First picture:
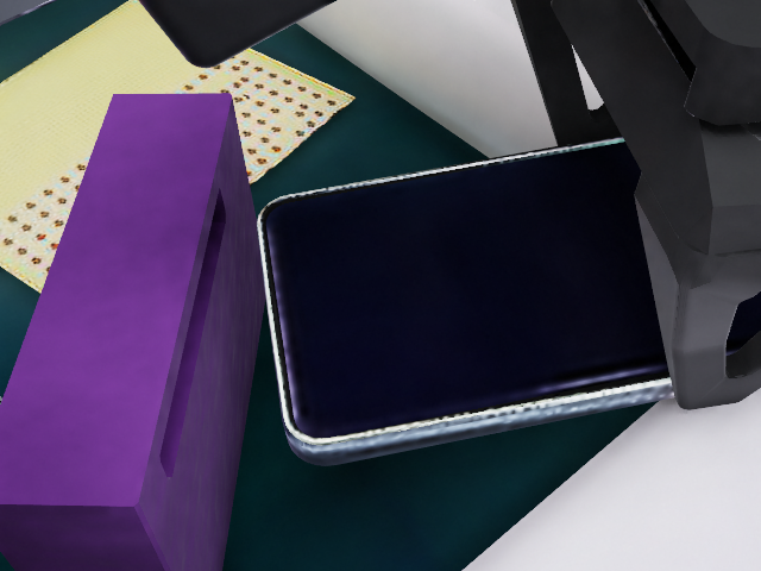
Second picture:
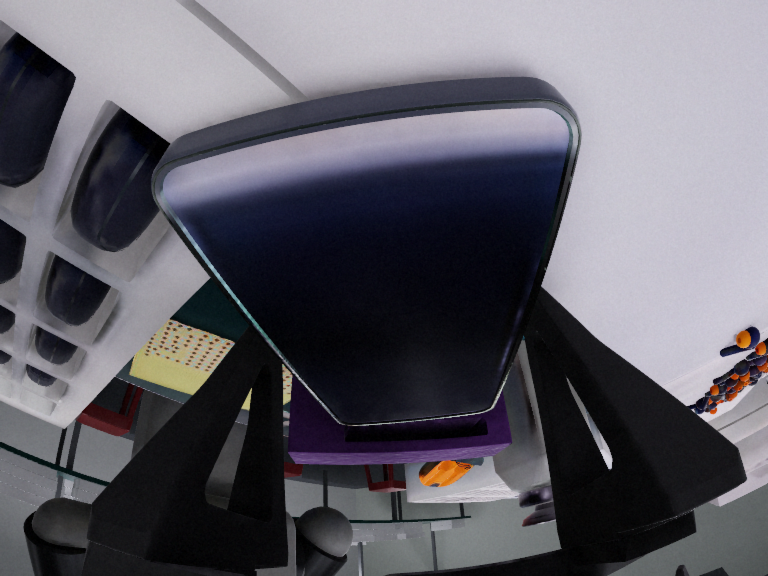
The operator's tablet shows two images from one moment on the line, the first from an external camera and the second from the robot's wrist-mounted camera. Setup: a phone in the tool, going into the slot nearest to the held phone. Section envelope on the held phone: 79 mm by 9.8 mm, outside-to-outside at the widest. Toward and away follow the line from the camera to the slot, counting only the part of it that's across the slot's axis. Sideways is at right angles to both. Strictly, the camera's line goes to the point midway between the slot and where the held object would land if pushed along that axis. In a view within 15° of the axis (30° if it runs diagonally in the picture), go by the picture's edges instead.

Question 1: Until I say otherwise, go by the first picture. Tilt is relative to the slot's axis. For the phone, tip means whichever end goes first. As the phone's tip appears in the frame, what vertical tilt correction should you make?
Tip tilted up
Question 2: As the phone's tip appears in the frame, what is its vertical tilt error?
Tip tilted down
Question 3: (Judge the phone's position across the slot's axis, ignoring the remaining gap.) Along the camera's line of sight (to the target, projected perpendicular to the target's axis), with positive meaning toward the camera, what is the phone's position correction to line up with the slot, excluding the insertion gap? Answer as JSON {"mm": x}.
{"mm": 5.9}
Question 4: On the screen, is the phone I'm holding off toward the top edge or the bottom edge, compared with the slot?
bottom
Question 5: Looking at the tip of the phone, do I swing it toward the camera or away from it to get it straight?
Away
